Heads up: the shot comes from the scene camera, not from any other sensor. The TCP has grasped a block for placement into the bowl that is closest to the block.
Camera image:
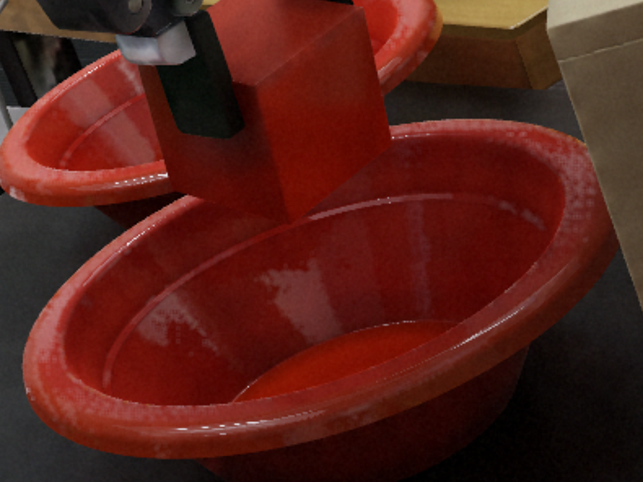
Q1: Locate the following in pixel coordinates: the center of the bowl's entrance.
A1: x=303, y=261
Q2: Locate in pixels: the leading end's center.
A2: x=280, y=168
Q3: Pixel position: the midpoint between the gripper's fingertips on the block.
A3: x=271, y=94
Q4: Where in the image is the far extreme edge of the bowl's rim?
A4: x=268, y=172
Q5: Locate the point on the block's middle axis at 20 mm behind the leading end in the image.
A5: x=266, y=110
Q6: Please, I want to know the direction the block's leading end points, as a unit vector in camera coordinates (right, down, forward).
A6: [0.32, 0.83, 0.46]
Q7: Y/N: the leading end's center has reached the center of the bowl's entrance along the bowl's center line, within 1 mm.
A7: No
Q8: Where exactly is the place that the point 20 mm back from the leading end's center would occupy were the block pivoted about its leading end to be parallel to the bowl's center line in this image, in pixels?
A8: x=257, y=109
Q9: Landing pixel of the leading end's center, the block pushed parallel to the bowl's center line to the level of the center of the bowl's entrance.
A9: x=305, y=232
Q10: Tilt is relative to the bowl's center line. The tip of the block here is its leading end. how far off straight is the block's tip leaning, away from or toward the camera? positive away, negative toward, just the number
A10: +9°
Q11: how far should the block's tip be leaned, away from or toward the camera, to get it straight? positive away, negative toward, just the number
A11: -9°
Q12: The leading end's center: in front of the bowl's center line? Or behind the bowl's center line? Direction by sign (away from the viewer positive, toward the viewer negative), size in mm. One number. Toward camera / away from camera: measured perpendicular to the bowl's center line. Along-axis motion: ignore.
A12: +18.8
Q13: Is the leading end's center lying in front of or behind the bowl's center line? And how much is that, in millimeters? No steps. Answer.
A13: 18.8 mm behind
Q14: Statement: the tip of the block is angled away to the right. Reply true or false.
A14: false
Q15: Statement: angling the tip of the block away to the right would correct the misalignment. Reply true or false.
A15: true
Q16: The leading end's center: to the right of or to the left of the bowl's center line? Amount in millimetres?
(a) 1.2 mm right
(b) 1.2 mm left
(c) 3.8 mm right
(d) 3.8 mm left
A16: c
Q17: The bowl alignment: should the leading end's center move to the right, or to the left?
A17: Left
